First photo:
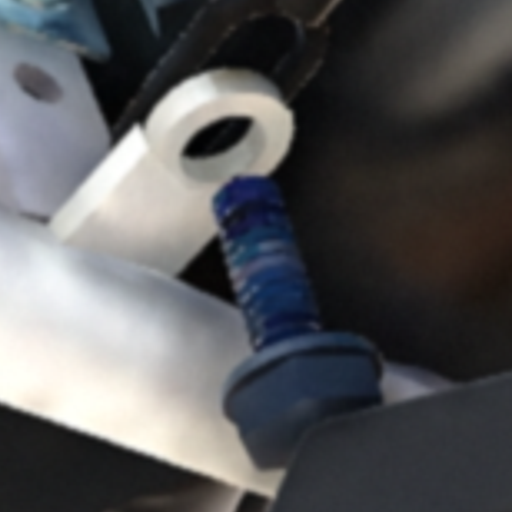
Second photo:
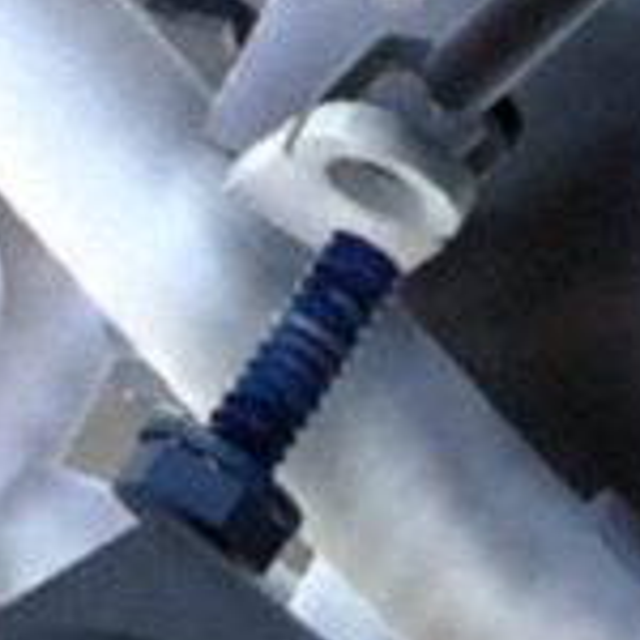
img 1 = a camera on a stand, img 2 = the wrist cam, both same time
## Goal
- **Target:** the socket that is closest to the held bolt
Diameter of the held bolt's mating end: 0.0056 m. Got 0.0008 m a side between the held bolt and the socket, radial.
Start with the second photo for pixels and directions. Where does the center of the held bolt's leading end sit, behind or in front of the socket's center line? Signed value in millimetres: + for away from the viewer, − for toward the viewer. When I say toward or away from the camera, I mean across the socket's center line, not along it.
1.7
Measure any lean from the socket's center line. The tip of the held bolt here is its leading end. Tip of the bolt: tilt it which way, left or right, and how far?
7° to the left
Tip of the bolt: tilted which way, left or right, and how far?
7° to the right
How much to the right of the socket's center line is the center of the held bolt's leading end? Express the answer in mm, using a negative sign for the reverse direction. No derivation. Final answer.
1.5
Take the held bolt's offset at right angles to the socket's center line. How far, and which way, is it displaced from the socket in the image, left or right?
1.5 mm right
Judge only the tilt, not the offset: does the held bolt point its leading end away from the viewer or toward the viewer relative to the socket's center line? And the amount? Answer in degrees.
Toward, 5°
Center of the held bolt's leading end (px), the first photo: (245,200)
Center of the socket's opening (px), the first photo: (224,150)
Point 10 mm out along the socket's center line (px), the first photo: (270,241)
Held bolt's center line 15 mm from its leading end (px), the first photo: (292,355)
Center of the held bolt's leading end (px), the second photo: (367,256)
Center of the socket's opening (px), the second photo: (375,189)
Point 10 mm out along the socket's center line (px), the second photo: (310,317)
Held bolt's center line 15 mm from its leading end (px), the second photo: (242,444)
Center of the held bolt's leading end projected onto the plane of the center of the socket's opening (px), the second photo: (390,209)
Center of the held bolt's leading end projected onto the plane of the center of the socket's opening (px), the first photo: (229,167)
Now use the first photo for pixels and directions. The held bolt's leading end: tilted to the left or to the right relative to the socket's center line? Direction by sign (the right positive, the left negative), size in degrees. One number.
8
